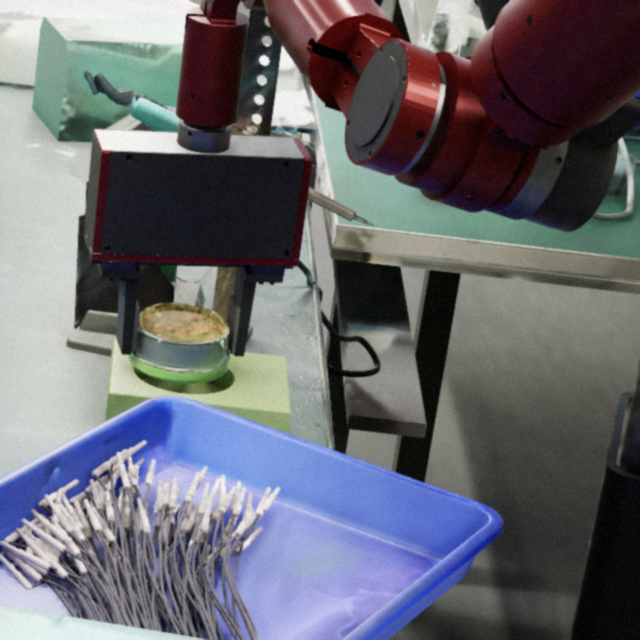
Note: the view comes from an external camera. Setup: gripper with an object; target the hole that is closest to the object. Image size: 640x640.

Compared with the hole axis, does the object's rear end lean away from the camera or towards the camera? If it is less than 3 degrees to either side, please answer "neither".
Towards
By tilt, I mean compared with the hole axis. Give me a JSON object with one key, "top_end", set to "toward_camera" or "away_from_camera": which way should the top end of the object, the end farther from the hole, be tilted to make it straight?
{"top_end": "away_from_camera"}
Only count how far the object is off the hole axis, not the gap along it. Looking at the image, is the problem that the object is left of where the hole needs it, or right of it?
It's left of it.
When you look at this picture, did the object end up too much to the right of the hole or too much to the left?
left
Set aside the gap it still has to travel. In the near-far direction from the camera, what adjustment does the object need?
Move it nearer the camera.
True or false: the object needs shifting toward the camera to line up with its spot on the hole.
True
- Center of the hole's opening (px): [184, 373]
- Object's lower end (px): [178, 360]
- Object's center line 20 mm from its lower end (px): [181, 336]
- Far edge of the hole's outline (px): [186, 353]
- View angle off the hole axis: 67.2 degrees
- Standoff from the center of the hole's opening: 7.2 mm
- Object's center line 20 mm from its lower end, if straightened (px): [181, 335]
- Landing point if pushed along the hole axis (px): [177, 369]
